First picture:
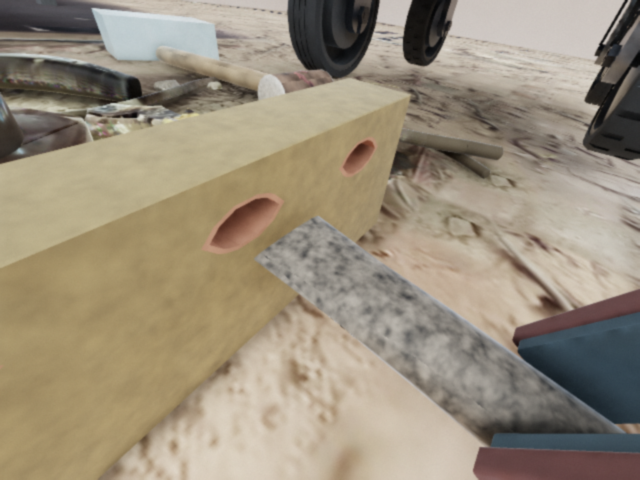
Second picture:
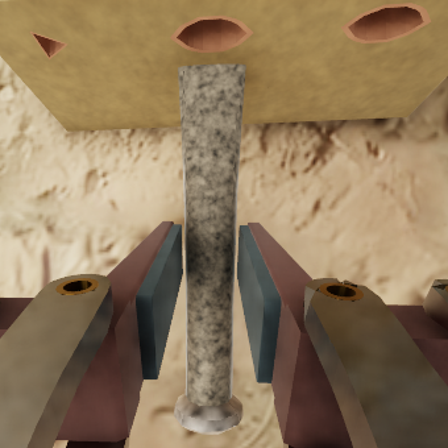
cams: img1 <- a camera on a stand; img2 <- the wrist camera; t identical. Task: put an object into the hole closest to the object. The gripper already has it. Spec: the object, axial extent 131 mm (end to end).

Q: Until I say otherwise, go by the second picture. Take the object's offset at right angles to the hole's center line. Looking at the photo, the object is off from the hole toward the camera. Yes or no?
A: Yes

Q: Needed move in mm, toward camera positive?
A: -4 mm

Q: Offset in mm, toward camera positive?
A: 4 mm

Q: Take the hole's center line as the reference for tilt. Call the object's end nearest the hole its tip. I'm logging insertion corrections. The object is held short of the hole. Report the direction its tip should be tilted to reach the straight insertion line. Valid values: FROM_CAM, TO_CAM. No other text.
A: FROM_CAM
